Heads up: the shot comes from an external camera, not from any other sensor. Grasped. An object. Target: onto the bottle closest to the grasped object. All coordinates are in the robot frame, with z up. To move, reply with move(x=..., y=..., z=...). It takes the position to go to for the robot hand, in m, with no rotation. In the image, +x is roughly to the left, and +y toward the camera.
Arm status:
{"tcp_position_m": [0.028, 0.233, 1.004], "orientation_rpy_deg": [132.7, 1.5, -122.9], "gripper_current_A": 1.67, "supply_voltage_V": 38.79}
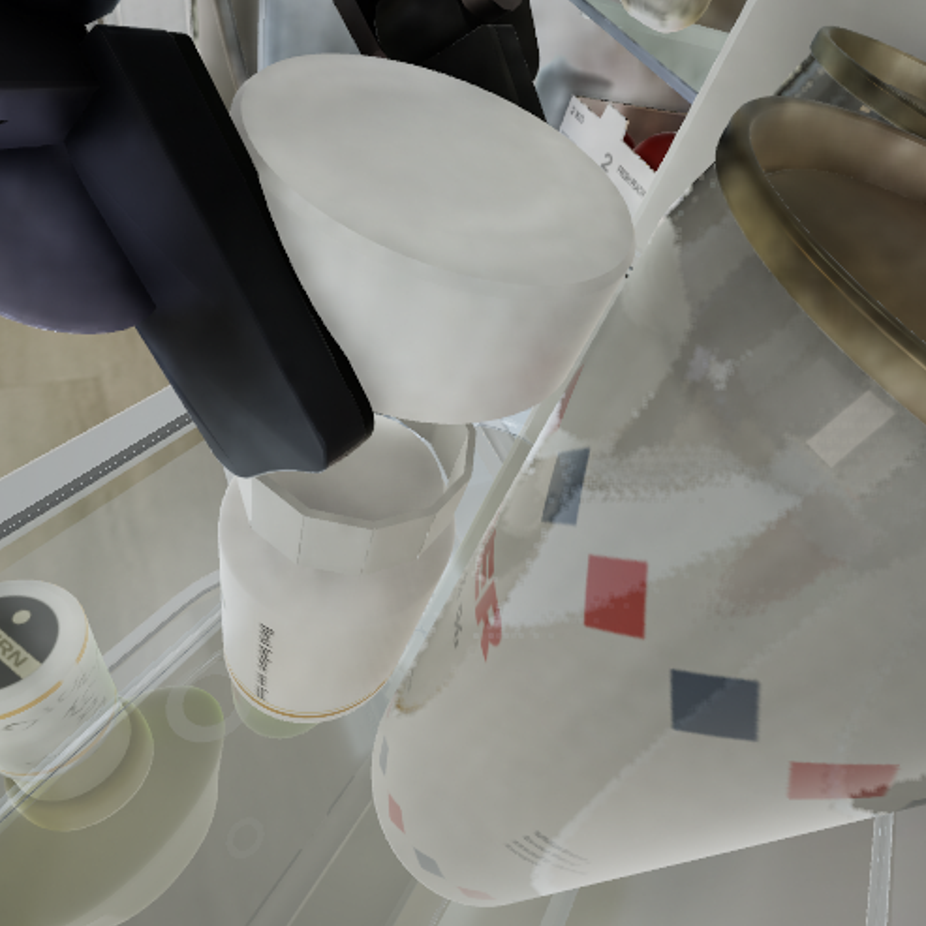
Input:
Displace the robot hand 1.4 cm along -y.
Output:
move(x=0.028, y=0.219, z=1.004)

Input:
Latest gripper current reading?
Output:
1.67 A
